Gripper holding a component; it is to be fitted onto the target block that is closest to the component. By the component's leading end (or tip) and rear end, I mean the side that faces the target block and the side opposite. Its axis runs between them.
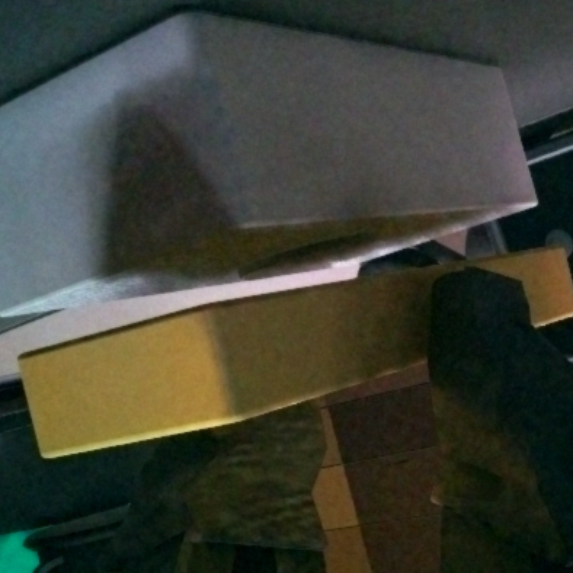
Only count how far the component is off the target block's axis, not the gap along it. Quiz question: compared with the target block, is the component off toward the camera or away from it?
Toward it
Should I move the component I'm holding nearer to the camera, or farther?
I should move it farther.
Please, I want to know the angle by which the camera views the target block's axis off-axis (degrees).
85°
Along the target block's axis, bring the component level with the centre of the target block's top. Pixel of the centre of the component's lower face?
(332, 247)
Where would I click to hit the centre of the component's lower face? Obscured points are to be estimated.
(342, 284)
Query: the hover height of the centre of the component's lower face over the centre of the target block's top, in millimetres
4.4 mm
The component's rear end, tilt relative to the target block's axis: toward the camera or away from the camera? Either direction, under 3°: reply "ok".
ok
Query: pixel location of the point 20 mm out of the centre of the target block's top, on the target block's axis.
(354, 414)
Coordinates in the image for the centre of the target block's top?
(313, 261)
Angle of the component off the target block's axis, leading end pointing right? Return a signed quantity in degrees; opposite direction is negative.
2
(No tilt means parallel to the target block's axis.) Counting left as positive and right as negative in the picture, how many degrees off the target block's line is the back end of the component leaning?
2°
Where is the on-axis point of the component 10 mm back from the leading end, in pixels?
(361, 367)
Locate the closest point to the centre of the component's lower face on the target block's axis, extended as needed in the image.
(322, 295)
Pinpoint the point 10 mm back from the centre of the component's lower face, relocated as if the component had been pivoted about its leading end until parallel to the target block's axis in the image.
(364, 366)
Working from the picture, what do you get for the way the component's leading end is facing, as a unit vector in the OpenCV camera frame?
[-0.23, -0.97, 0.02]
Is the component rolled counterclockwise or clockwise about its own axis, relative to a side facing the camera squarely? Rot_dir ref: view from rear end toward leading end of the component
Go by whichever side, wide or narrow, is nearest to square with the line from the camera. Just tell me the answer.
Counterclockwise
